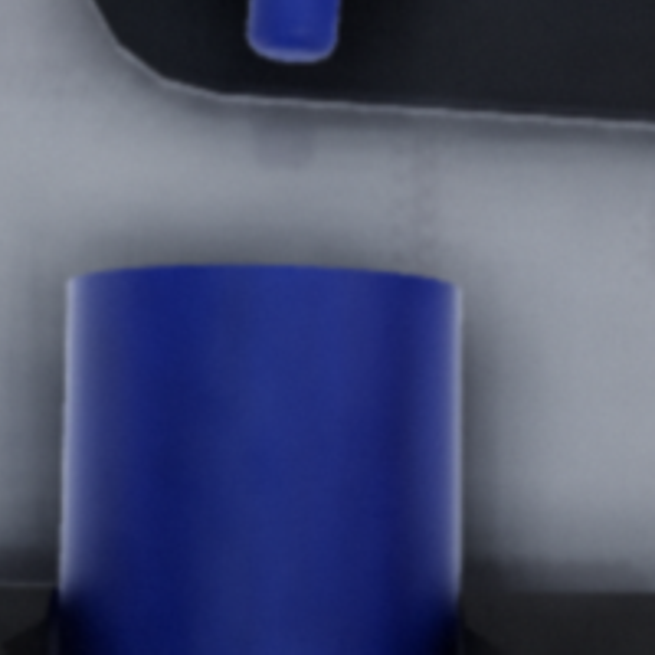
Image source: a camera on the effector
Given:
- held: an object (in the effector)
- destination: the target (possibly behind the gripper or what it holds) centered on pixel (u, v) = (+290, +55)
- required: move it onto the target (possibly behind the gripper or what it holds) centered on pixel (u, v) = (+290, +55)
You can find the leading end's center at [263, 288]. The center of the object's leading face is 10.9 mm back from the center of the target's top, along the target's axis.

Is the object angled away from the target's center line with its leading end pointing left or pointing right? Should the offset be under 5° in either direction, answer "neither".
neither
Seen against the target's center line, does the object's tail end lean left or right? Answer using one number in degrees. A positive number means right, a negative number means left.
3
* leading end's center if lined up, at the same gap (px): [275, 282]
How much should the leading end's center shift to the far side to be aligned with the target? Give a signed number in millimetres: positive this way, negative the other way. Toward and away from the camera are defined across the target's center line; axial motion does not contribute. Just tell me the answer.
-3.0
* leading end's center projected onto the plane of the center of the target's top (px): [278, 67]
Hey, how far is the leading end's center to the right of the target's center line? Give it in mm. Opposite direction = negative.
-0.5
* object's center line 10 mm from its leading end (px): [260, 507]
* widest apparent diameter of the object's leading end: 391 px
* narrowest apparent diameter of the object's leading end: 43 px
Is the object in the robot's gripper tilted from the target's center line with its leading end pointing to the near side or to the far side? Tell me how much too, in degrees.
1° to the far side
